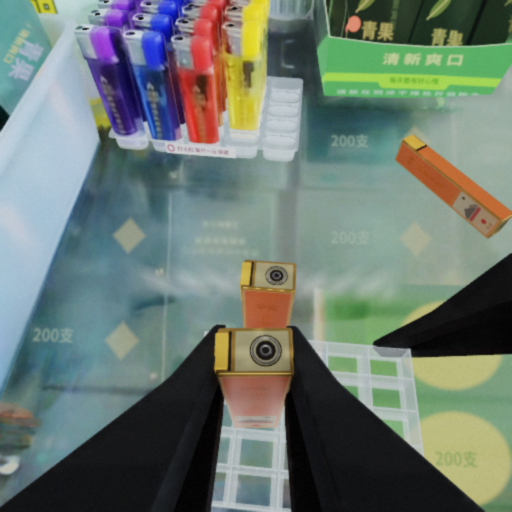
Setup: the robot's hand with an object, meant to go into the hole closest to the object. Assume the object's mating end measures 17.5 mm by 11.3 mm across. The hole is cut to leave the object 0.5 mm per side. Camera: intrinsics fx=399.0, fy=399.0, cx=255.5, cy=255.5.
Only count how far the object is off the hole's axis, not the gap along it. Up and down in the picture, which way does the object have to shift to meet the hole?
Up
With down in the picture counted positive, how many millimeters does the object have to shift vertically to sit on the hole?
-2.5 mm
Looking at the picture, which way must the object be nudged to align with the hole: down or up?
Up
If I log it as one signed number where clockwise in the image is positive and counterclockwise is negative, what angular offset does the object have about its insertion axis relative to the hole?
-5.5°
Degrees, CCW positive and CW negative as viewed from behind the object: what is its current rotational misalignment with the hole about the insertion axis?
5.5°
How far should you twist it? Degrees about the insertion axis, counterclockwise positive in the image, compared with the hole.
-5.5
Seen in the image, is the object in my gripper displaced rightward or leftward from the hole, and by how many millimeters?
Leftward, 1.7 mm
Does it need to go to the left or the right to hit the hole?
right
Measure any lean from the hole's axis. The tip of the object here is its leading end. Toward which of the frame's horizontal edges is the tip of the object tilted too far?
Toward the top edge
